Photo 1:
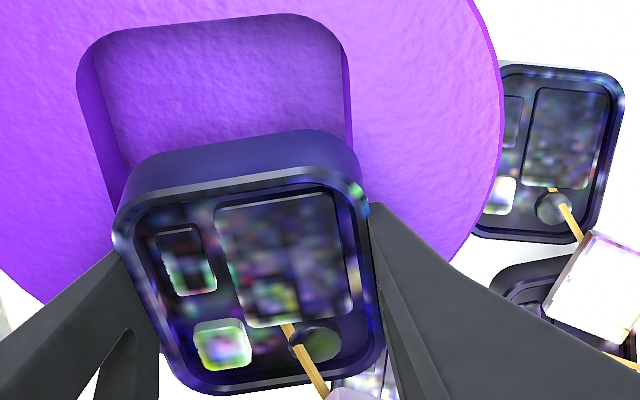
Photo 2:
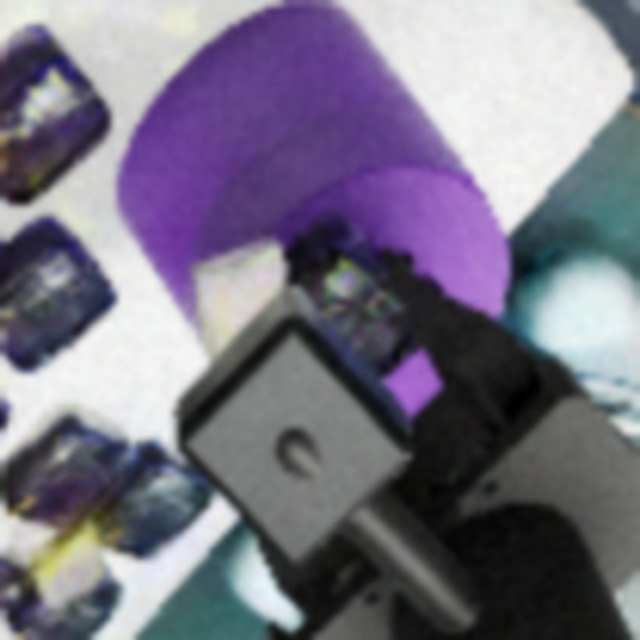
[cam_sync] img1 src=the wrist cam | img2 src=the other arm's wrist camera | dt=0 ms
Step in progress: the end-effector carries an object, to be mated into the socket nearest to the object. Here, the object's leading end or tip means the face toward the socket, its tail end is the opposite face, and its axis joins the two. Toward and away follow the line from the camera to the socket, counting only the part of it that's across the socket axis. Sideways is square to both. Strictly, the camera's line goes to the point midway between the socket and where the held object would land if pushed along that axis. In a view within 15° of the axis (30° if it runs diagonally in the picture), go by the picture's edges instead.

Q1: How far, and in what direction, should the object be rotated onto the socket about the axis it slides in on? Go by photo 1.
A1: 4.5 degrees clockwise
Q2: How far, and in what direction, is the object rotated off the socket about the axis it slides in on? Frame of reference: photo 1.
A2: 4.5 degrees counterclockwise
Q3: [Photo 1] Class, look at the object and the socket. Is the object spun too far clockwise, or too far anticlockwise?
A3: anticlockwise
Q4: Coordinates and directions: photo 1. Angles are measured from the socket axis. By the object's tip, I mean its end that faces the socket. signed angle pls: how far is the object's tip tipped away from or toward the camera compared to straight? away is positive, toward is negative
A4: -2.3°
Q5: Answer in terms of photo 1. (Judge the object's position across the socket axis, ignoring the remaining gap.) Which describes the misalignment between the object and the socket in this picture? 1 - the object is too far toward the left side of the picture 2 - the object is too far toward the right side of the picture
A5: 2
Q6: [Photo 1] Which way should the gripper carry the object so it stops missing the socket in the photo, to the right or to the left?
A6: It should carry it to the left.
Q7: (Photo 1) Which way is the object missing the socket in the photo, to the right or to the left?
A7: It's missing it to the right.
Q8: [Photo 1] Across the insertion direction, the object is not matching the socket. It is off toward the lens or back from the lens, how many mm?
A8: Back from the lens, 15.9 mm.
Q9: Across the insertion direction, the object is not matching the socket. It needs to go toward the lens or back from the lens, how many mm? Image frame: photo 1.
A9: Toward the lens, 15.9 mm.
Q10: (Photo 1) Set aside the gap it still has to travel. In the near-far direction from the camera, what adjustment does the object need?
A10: Move it nearer the camera.
